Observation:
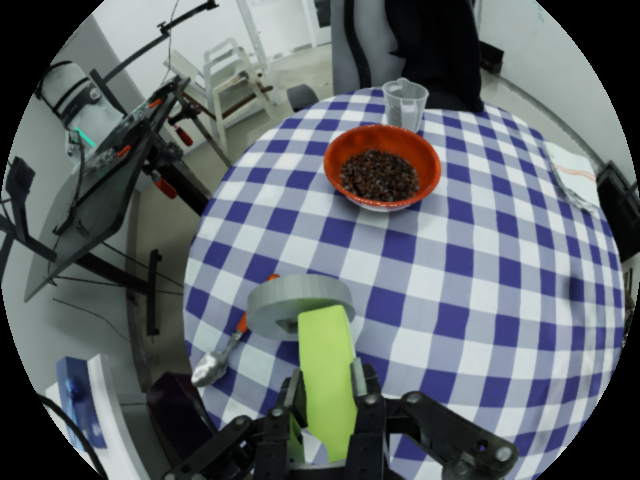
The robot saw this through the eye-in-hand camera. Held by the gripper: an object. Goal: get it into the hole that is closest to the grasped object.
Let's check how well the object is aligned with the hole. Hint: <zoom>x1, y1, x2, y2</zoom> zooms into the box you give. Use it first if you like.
<zoom>220, 200, 500, 480</zoom>
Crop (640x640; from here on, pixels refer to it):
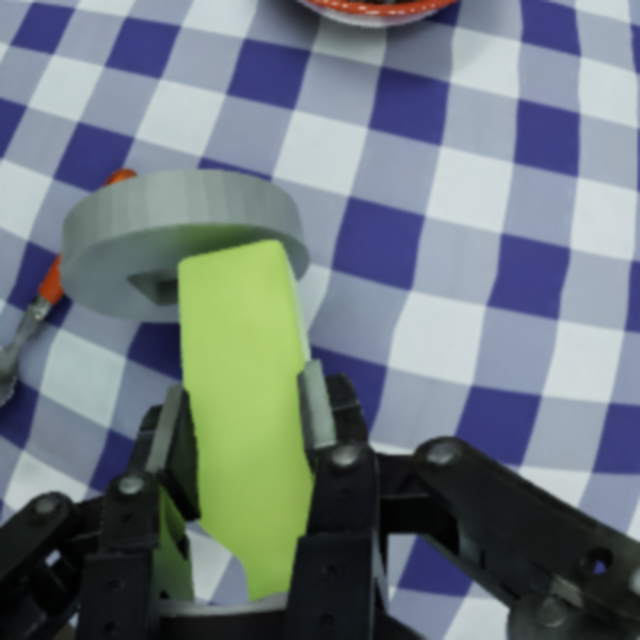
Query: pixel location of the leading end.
(239, 269)
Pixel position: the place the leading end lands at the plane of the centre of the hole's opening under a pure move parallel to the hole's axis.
(237, 258)
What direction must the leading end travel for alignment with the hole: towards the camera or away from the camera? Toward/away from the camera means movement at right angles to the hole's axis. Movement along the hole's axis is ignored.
away
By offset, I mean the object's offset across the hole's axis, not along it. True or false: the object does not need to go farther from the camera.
False
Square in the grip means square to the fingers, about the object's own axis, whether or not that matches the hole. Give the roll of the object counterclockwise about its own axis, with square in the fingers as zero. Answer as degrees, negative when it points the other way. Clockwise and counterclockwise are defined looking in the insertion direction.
+1.8
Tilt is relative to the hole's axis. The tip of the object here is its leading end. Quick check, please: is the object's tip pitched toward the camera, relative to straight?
No
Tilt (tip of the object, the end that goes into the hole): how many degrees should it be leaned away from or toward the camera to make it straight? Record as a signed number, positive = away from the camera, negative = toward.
-5.1°
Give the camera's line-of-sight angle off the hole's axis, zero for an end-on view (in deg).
67.9°
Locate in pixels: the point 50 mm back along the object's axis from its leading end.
(257, 416)
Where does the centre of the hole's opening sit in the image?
(186, 284)
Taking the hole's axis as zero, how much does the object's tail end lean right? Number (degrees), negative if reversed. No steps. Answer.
-2.5
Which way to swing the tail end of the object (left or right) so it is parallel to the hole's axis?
right
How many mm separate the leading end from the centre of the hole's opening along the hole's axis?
4 mm
